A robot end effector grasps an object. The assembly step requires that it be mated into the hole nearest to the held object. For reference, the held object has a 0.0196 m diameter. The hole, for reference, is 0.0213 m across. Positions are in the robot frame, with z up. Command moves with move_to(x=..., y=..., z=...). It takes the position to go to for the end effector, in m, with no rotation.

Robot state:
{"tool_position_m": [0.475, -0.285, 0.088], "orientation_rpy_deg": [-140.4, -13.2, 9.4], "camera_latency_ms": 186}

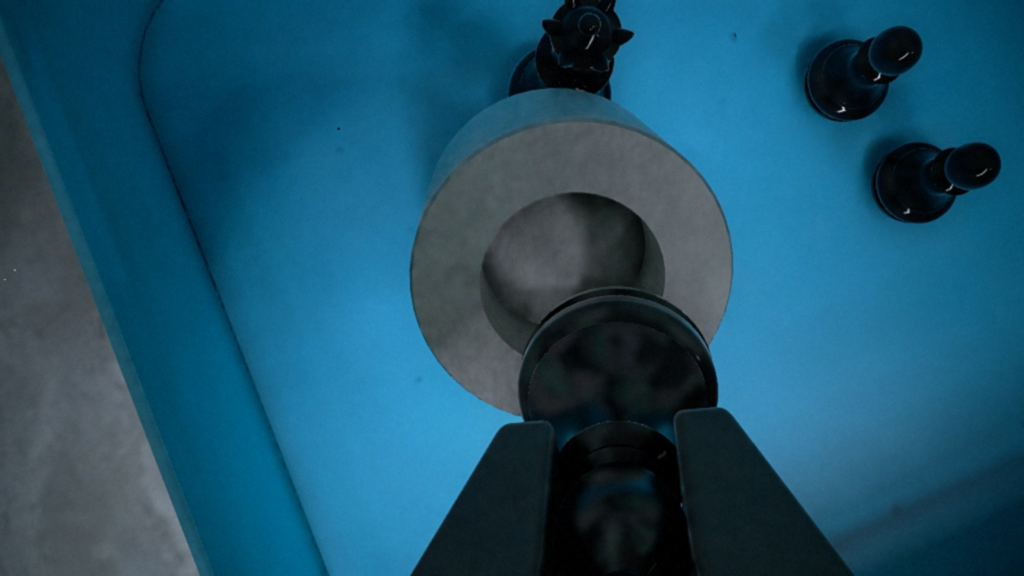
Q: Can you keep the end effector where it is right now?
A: move_to(x=0.475, y=-0.285, z=0.088)
